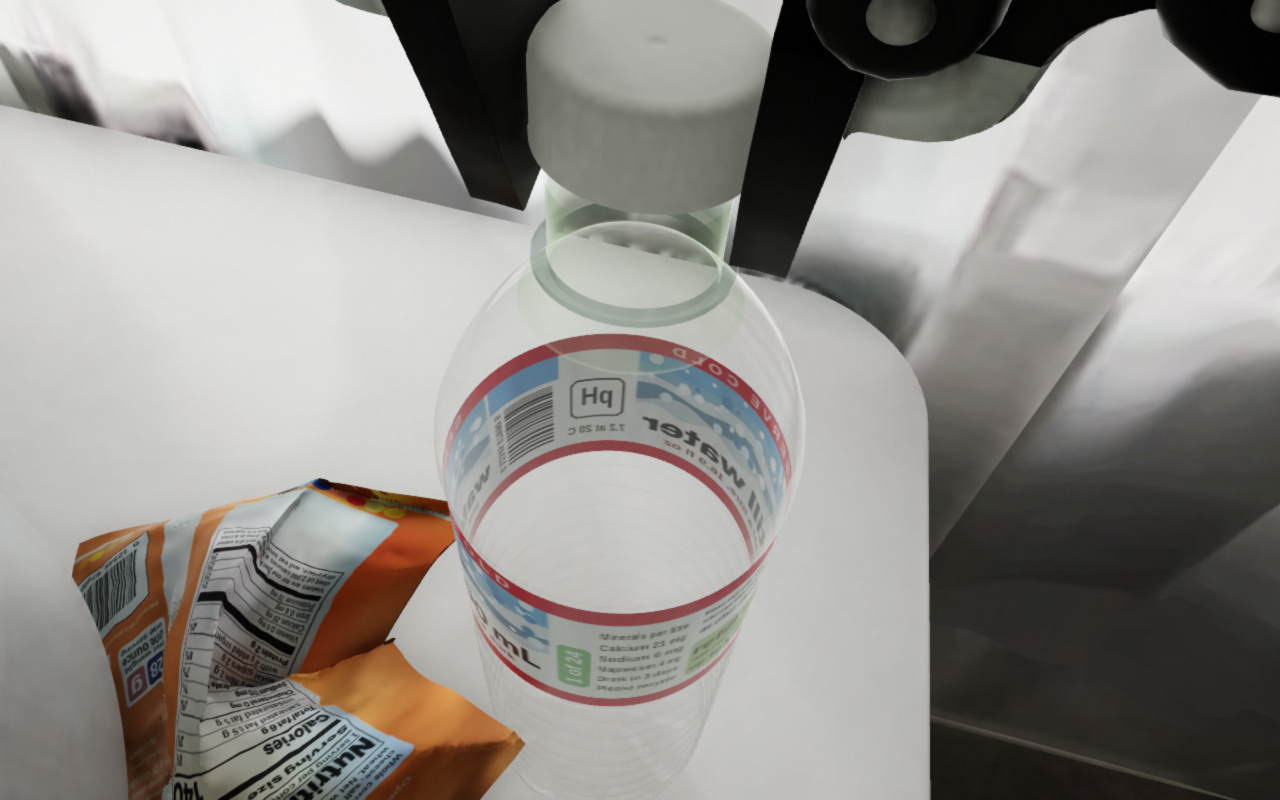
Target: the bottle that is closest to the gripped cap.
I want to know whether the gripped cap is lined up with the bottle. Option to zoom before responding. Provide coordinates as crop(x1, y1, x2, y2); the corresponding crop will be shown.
crop(360, 0, 920, 560)
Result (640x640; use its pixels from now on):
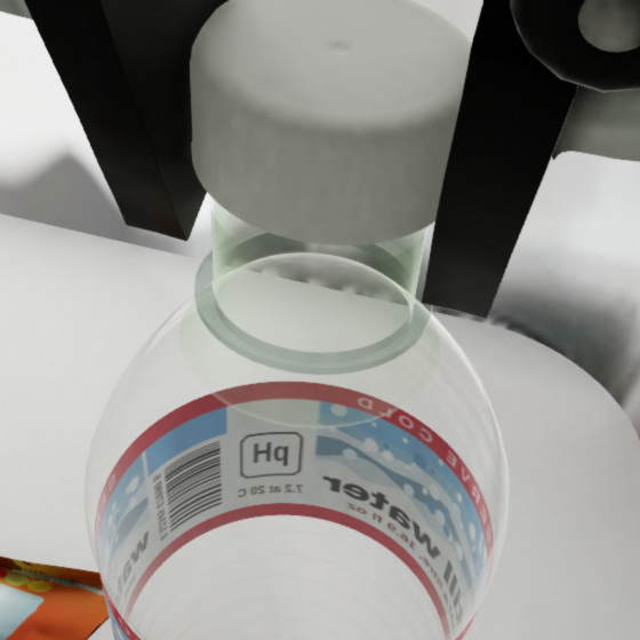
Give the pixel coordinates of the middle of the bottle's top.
(314, 285)
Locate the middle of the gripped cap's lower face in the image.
(329, 155)
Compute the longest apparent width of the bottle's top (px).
240 px
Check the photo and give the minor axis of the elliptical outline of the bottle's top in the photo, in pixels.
146 px
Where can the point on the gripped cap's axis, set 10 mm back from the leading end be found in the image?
(338, 59)
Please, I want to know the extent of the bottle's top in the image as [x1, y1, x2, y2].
[194, 218, 434, 365]
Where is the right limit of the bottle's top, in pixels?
(433, 296)
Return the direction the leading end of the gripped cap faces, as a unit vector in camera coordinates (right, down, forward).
[-0.08, 0.59, 0.80]
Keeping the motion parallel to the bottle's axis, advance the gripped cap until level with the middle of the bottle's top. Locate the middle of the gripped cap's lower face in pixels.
(316, 298)
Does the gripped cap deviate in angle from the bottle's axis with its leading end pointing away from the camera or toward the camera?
Away
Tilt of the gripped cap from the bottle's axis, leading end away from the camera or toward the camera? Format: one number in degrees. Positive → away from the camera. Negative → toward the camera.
6
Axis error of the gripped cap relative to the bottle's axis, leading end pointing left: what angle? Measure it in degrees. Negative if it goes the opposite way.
0
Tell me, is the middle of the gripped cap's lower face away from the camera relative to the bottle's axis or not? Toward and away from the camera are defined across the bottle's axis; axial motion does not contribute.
No
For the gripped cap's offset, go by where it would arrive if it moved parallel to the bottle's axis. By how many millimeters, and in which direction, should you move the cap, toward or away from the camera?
2 mm away from the camera
